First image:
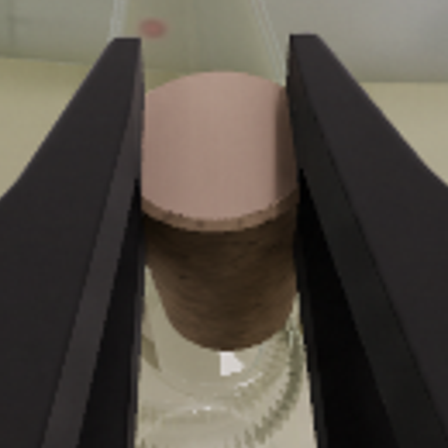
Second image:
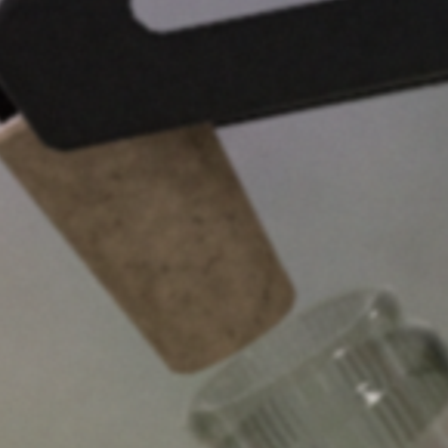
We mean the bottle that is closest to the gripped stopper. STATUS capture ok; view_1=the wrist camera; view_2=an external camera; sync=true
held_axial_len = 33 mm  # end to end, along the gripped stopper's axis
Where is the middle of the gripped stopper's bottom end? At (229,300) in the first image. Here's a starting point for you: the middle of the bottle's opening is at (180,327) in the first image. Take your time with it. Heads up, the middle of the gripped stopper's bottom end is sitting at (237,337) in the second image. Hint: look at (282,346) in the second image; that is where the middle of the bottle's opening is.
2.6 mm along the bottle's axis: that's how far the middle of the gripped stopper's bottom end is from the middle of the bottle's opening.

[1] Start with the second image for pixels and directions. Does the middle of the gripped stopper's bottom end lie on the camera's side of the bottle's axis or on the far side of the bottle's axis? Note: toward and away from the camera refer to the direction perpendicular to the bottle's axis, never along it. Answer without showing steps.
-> far side

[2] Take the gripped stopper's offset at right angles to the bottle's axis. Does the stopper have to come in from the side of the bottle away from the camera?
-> Yes
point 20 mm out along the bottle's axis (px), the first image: (168,244)

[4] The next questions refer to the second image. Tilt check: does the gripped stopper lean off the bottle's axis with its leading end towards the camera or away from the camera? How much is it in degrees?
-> 0°
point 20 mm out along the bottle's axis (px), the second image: (184,195)
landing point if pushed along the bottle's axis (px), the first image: (229,309)
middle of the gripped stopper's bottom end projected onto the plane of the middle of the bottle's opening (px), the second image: (249,355)

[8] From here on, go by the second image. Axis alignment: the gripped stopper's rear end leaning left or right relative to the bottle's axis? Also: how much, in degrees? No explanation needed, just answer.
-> right, 1°
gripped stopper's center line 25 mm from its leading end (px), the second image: (116,149)
